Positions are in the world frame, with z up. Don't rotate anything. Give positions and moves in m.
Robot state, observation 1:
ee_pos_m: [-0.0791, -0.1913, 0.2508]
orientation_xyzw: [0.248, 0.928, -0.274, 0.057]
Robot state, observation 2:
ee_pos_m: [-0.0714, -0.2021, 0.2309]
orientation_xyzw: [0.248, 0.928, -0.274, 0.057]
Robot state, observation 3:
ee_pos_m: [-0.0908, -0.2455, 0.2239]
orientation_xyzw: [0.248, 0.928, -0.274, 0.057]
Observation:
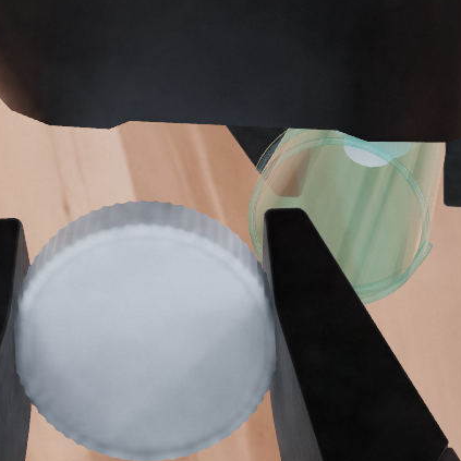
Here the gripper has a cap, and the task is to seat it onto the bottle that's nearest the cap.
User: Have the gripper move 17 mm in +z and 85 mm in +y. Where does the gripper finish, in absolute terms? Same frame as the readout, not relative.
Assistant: [-0.0908, -0.1605, 0.2409]
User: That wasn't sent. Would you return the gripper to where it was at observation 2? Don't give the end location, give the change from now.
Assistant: [0.0194, 0.0434, 0.0070]
